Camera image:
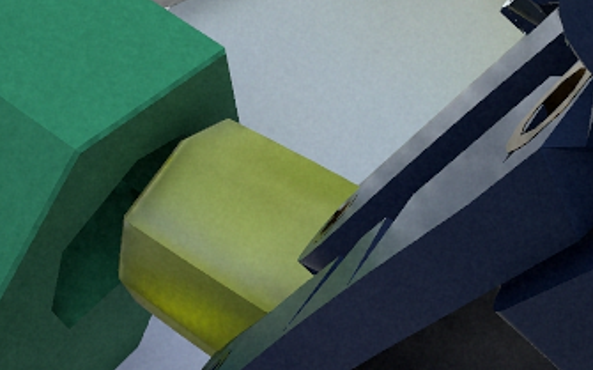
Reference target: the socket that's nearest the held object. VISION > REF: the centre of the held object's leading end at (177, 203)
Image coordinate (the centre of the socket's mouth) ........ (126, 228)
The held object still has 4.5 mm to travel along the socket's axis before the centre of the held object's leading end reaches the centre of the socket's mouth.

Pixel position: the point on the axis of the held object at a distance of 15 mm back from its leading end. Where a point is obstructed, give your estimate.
(254, 252)

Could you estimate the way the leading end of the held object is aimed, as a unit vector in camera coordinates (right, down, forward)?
[-0.83, -0.47, 0.31]

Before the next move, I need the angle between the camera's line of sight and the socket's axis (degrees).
71

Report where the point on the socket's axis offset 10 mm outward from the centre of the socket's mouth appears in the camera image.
(177, 264)

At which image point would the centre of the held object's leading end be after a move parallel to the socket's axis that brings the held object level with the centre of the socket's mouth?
(154, 187)

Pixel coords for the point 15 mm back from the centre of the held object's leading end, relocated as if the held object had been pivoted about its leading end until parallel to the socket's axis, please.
(254, 257)

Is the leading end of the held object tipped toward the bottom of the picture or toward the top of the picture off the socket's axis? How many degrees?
2° down

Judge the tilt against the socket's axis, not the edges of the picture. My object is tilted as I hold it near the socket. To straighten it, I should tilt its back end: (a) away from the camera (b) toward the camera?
a

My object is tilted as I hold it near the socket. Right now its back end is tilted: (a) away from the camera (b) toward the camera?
b
